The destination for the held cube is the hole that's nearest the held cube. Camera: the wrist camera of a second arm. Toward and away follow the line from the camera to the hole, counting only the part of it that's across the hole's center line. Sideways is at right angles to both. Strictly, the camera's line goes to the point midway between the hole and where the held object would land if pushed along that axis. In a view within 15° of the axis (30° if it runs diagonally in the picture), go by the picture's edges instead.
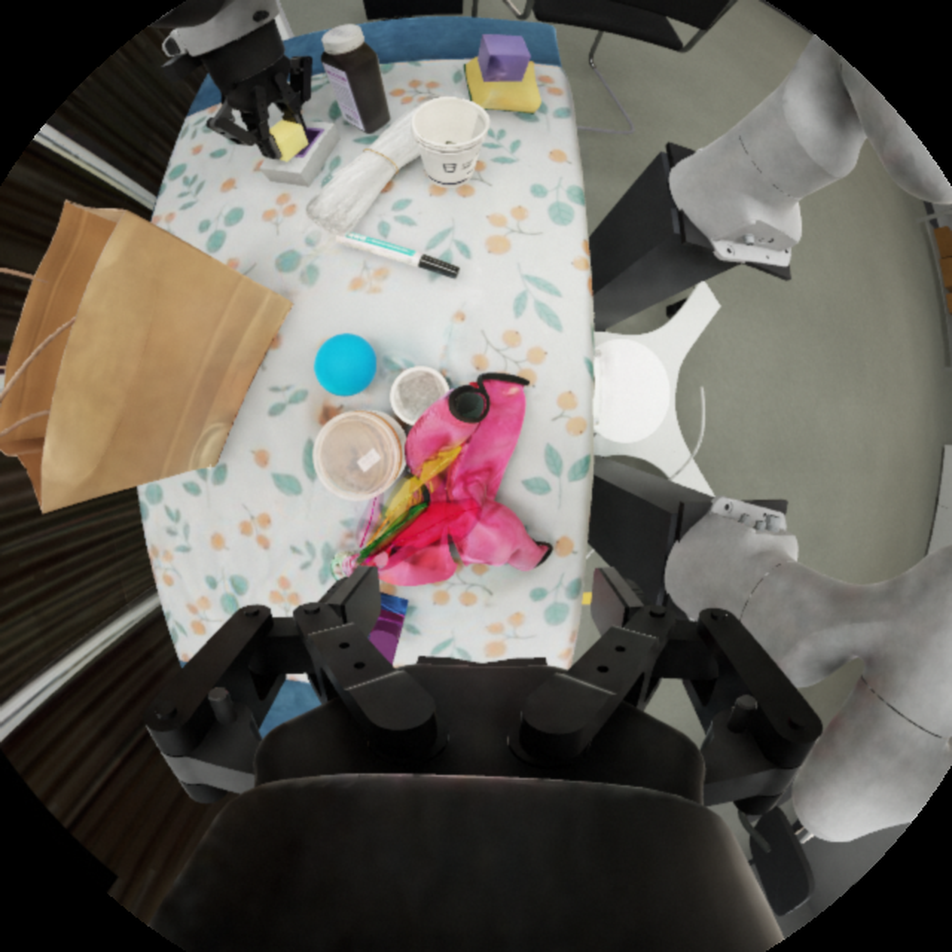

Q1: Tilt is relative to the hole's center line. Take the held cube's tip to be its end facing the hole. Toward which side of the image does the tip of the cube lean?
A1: Left
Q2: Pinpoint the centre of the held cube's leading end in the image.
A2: (287, 149)
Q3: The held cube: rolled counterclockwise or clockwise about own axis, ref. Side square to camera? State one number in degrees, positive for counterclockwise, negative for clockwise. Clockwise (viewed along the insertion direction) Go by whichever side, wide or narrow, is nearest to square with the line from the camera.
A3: +34
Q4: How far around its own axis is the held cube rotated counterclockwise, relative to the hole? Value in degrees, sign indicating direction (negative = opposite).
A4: -10
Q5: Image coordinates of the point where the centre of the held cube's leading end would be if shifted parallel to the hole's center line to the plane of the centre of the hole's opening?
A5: (288, 151)
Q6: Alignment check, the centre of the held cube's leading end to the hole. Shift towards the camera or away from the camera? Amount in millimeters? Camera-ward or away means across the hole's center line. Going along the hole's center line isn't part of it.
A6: Unclear from this view: somewhere between 1.0 mm towards and 12.0 mm away. A closer look or another angle would help.
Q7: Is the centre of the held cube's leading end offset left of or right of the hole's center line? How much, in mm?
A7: 16.2 mm left
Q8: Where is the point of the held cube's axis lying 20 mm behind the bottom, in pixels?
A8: (283, 138)
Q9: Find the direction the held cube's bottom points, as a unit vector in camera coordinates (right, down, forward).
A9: [-0.14, 0.00, 0.99]
